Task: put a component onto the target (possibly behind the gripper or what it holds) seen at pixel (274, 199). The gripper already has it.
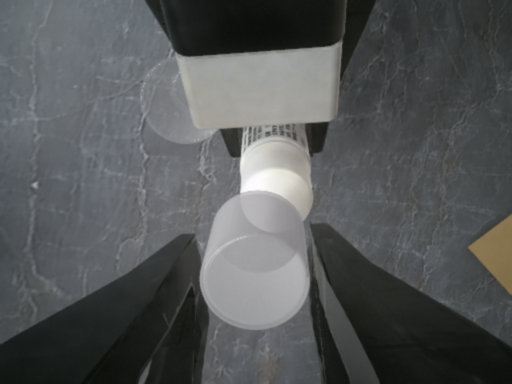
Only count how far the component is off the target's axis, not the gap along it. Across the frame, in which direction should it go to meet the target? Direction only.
right
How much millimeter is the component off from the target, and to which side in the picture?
4.2 mm to the left
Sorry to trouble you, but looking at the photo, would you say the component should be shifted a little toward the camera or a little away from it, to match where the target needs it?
toward
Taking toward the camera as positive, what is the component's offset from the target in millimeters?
-2.3 mm
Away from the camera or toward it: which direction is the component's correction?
Toward the camera.
